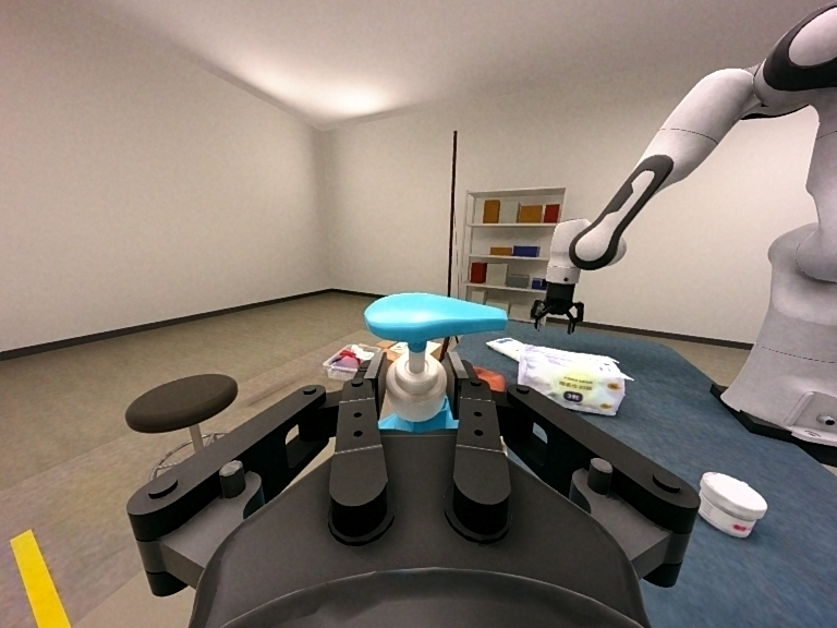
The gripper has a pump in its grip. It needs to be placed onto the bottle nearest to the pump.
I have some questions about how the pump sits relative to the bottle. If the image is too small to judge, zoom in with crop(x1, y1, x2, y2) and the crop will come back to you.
crop(280, 200, 550, 470)
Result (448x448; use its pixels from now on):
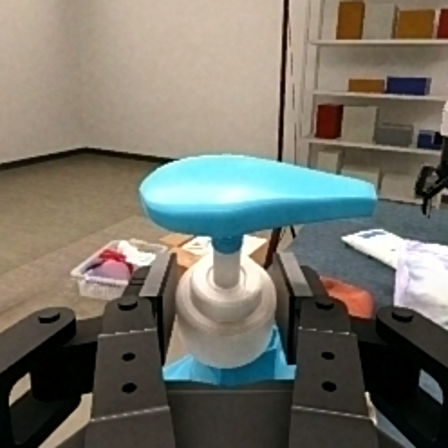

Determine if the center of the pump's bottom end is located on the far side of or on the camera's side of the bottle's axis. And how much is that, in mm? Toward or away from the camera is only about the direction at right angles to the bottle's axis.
Camera's side, 14 mm

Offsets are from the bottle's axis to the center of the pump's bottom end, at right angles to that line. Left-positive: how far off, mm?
8 mm

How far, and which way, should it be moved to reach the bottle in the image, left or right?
8 mm right

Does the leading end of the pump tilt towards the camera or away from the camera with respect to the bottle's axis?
Away

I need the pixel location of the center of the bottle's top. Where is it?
[245, 332]

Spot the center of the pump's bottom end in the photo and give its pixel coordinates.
[225, 322]

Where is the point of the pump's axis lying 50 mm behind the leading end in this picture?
[227, 226]

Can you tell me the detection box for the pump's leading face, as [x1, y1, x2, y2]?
[177, 284, 273, 368]

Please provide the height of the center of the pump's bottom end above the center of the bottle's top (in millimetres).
13 mm

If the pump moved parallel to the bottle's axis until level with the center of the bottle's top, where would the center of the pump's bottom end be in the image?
[224, 353]

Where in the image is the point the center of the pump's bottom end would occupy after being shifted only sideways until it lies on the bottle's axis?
[246, 303]
